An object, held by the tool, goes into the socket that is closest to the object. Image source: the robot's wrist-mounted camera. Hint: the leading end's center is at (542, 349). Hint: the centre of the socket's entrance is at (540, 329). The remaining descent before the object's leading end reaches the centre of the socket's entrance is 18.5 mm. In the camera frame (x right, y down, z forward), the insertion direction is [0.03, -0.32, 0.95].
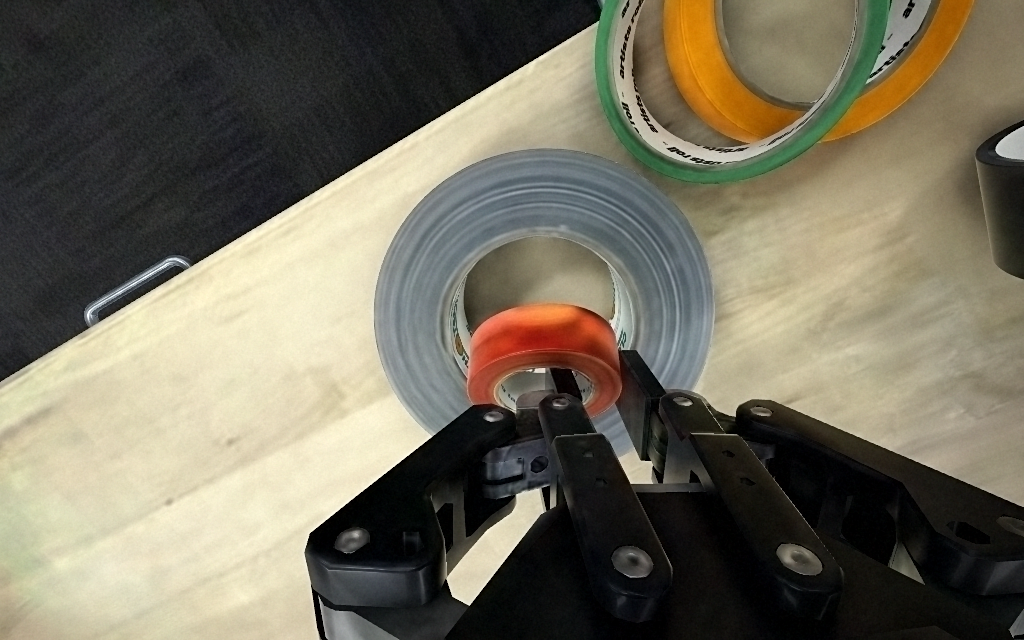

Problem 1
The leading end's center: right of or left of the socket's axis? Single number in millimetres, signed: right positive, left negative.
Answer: 0.3

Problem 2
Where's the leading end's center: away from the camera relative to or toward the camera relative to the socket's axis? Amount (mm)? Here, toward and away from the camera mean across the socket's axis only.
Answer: Away, 0.9 mm

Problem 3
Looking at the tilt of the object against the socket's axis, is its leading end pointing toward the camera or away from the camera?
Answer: Toward

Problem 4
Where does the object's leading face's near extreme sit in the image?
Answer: (539, 301)

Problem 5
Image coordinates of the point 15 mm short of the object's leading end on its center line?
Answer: (545, 384)

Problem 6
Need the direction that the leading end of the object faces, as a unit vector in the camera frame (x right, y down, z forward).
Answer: [-0.01, -0.78, 0.62]

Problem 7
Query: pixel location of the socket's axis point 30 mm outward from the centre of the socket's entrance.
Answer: (542, 359)

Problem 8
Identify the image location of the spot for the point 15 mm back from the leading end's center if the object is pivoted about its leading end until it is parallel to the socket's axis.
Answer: (544, 365)

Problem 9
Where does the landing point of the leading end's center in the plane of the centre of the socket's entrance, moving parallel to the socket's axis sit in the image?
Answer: (541, 331)
